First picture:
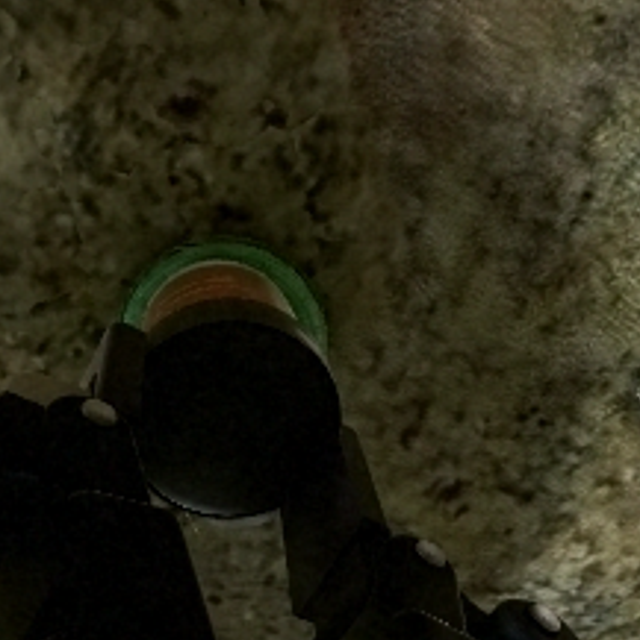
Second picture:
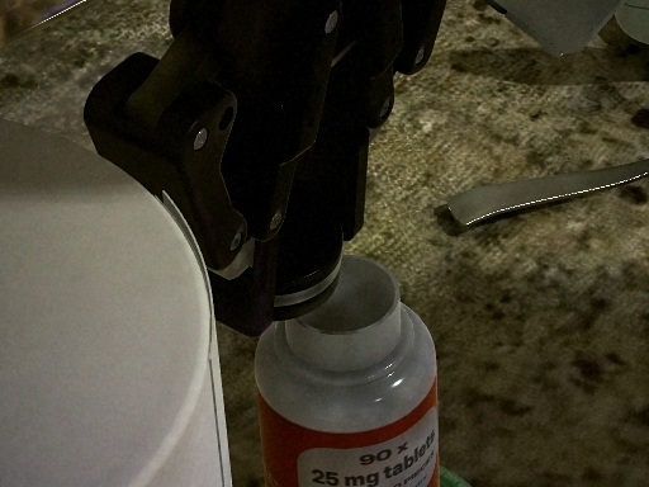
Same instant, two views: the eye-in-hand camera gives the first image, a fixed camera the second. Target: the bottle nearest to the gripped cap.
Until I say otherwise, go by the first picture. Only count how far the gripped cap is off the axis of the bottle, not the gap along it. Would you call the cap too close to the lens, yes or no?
Yes
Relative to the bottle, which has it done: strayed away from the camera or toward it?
toward
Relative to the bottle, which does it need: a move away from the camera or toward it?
away
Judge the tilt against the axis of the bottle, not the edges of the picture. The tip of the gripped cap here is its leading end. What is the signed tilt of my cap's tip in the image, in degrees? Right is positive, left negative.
2°
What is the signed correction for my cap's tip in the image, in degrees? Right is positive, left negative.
-2°
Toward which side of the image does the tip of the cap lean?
Right
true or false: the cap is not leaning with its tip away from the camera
true
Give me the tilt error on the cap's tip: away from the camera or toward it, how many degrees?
Toward the camera, 6°
